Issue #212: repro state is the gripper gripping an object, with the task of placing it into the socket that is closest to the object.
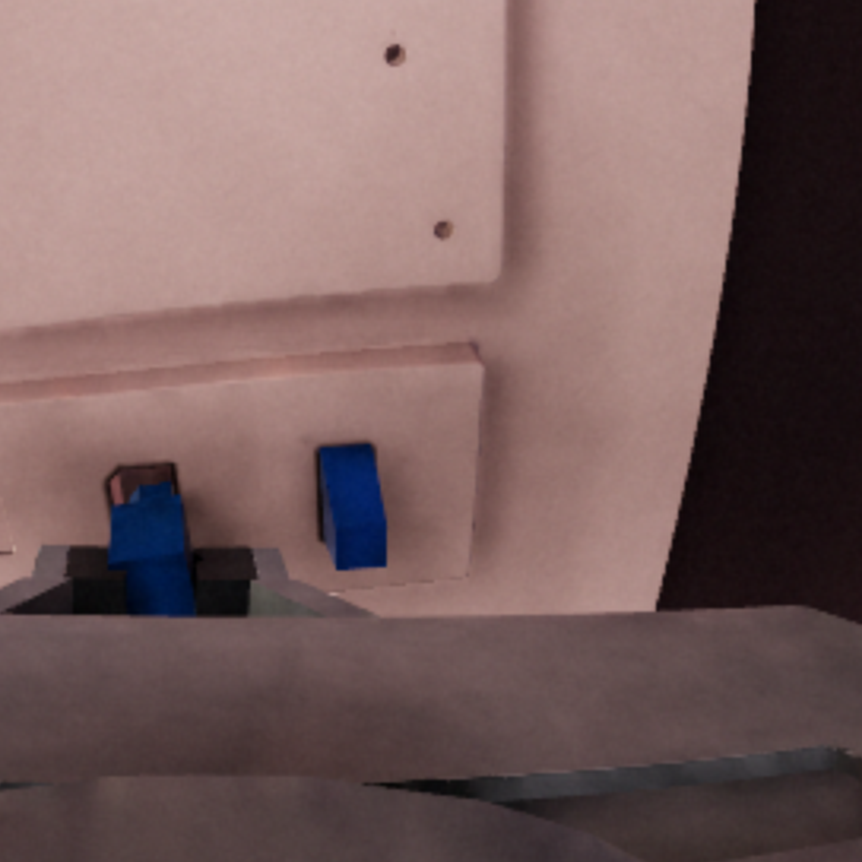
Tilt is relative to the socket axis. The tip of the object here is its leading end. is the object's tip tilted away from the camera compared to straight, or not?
yes
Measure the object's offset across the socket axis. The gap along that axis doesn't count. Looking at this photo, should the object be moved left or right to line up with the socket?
It should be moved left.
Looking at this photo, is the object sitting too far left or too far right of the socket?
It's sitting too far right.
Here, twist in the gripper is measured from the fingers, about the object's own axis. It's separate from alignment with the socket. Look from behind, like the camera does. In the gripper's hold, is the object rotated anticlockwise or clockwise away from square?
It's rotated anticlockwise by 11.4 degrees.
